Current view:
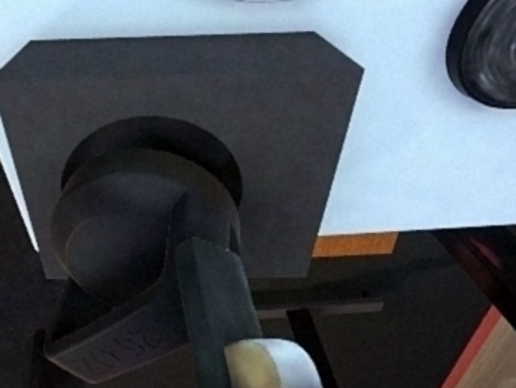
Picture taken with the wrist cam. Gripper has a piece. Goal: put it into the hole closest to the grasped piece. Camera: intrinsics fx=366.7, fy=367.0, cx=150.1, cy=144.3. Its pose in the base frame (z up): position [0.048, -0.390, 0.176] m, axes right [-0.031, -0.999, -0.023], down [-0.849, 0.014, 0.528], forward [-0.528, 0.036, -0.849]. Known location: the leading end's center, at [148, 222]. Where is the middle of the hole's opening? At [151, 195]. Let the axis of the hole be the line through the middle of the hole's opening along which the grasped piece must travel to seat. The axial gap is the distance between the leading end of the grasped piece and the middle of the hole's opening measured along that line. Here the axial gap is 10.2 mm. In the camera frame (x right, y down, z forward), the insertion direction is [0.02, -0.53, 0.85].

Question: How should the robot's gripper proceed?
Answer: Swing the piece's back end 8 degrees right, pivoting on its leading end. Shift the piece 5.9 mm closer to the camera. Then push it straight in.
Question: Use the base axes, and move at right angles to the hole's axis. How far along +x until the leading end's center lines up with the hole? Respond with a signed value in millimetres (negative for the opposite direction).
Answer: +5.9
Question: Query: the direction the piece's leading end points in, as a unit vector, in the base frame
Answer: [0.02, -0.14, -0.99]
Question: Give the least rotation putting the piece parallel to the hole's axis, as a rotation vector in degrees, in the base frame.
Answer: [8, 1, 0]
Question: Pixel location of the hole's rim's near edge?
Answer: [154, 115]
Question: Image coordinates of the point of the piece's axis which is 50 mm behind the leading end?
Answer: [121, 335]
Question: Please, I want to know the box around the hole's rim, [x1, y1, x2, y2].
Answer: [61, 115, 241, 257]
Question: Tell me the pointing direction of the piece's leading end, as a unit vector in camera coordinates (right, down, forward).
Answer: [0.16, -0.54, 0.83]
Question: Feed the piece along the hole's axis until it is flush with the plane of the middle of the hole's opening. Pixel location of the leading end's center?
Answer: [148, 205]
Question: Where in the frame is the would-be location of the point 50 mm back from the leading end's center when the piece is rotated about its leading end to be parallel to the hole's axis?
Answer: [143, 335]
